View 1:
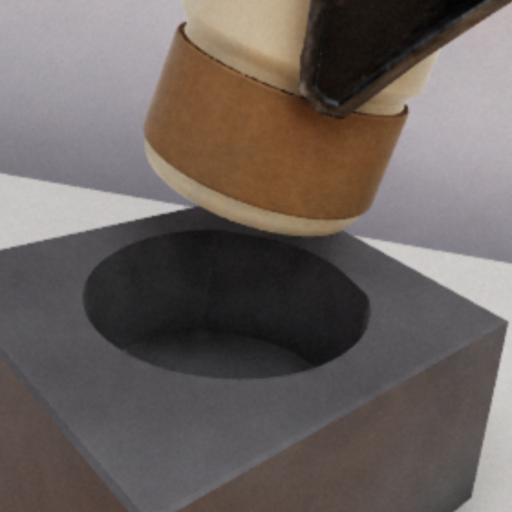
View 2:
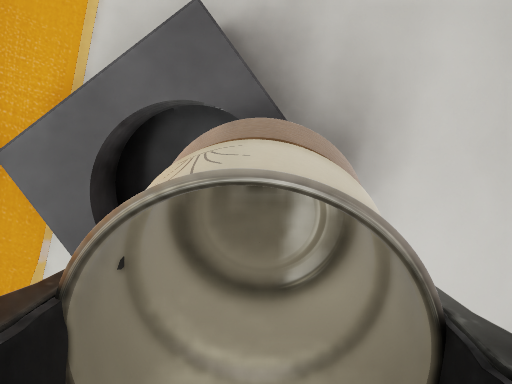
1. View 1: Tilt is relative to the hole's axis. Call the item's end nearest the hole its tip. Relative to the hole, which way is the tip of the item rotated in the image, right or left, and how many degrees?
Left, 12 degrees
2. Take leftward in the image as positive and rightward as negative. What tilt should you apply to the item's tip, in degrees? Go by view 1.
-12°
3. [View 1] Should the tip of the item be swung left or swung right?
It should be swung right.
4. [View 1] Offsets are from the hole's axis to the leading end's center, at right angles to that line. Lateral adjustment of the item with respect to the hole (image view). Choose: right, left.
Left
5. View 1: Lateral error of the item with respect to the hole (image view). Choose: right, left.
Right
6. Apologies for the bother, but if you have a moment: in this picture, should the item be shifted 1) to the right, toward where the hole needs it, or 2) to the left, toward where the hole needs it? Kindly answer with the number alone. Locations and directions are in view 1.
2
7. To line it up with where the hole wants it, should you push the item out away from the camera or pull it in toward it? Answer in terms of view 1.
Pull in
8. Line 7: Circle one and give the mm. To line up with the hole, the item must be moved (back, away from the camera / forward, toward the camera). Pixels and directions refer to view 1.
Forward, toward the camera, 31.0 mm
